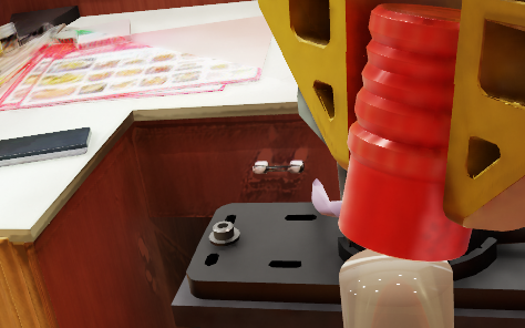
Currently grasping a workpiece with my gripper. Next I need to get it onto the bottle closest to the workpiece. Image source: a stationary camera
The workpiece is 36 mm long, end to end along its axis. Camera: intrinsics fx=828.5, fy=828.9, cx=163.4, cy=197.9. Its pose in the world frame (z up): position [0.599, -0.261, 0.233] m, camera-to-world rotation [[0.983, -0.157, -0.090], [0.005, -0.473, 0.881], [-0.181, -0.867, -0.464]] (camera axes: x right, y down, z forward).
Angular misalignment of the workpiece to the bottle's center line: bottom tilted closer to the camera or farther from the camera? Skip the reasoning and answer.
Closer
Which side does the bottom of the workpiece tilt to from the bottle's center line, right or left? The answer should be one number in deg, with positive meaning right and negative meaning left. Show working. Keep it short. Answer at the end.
Bottom at (401, 237)
30 mm back along its center line: (439, 56)
If it were straight, that would be at (391, 66)
The difference has a component of 49.7 px right
At about 6.97 px/mm, that's 49.7 / 6.97 = 7.1 mm
Its upper end leans asin(7.1 / 30) = 14° that way, so its bottom points left
Final answer: -14
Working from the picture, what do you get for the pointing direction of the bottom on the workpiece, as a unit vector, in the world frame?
[-0.27, -0.14, -0.95]
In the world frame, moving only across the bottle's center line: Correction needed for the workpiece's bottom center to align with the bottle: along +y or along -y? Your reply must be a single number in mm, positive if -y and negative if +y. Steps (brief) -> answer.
Move right ≈ -1.3 mm, along [0.98, -0.20, 0.00]
Move farther from the camera ≈ -1.3 mm, along [0.20, 0.98, 0.00]
y: -1.3 × -0.2 + -1.3 × 0.98 = -1.0 mm
Final answer: 1.0
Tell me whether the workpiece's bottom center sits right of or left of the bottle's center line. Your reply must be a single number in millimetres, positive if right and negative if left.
1.3
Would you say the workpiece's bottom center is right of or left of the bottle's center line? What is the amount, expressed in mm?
Right, 1.3 mm
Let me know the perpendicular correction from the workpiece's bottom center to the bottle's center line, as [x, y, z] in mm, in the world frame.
[-1.6, -1.0, 0.0]
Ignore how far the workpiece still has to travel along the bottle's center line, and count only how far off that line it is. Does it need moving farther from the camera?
No.
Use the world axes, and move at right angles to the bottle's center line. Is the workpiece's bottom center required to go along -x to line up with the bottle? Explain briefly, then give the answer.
Move right ≈ -1.3 mm, along [0.98, -0.20, 0.00]
Move farther from the camera ≈ -1.3 mm, along [0.20, 0.98, 0.00]
x: -1.3 × 0.98 + -1.3 × 0.2 = -1.5 mm
Final answer: Yes
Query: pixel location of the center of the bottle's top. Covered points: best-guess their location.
(394, 274)
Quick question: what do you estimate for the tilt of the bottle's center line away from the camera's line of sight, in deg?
55 degrees
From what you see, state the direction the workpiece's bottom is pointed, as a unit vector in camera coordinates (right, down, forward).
[-0.10, 0.94, 0.34]
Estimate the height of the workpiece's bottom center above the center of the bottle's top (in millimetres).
6.3 mm
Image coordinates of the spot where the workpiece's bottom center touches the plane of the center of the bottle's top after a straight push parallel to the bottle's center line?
(402, 269)
